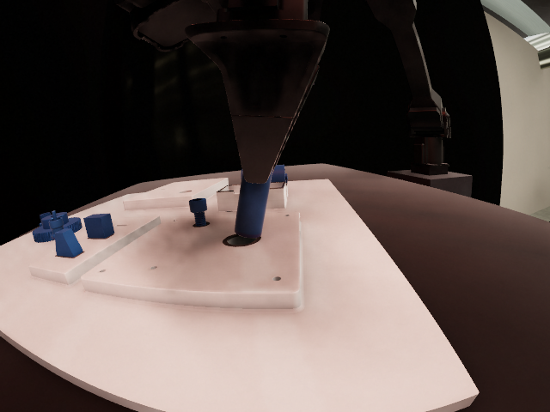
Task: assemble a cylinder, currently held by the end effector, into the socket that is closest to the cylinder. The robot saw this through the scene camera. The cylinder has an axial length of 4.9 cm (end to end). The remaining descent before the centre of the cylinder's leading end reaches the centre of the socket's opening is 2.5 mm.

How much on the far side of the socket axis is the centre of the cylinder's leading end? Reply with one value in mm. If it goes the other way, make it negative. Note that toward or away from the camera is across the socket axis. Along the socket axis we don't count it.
3
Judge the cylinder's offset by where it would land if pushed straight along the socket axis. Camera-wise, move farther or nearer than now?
Nearer
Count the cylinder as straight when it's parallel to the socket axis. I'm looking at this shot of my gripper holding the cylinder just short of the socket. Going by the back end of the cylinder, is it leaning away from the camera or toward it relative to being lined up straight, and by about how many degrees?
Toward the camera, 4°
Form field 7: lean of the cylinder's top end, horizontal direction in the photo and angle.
Right, 14°
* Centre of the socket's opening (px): (241, 239)
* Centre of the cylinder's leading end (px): (247, 232)
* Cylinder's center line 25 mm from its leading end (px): (254, 191)
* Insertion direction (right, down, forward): [0.08, 0.97, 0.23]
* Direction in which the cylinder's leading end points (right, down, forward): [-0.17, 0.95, 0.26]
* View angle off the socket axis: 70°
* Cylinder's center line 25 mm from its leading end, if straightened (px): (243, 190)
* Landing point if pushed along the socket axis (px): (248, 236)
